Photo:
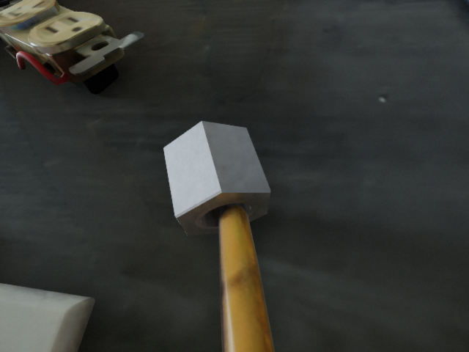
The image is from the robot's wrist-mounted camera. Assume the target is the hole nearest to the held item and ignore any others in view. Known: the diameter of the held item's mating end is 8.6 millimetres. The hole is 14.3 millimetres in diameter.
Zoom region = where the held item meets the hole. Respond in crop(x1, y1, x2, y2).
crop(180, 140, 370, 330)
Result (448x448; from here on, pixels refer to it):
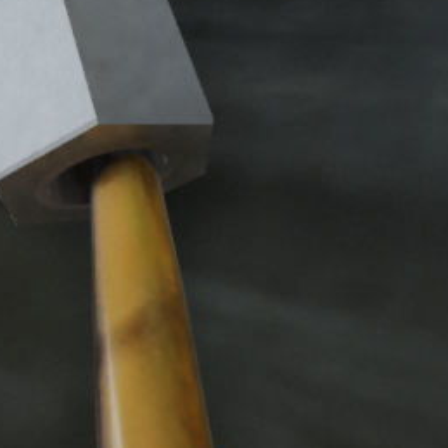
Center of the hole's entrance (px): (108, 178)
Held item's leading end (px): (124, 172)
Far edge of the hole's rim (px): (115, 198)
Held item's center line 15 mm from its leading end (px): (138, 295)
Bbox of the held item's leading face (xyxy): [92, 150, 156, 192]
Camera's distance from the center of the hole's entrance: 7.4 cm
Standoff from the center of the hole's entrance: 0.1 cm
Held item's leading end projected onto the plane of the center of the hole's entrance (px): (121, 161)
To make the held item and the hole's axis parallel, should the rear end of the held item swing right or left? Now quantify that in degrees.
7.9 degrees right
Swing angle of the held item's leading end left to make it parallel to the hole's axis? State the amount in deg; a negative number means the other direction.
7.9
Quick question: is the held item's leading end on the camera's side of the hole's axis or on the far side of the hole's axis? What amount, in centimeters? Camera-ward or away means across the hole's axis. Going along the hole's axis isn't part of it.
0.4 cm to the camera's side
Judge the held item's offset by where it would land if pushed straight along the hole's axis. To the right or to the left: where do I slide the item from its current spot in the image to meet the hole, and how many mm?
To the left, 2 mm
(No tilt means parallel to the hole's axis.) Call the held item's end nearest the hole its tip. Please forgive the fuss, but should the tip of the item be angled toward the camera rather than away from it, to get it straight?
Yes
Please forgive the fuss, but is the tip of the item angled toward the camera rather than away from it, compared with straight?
No
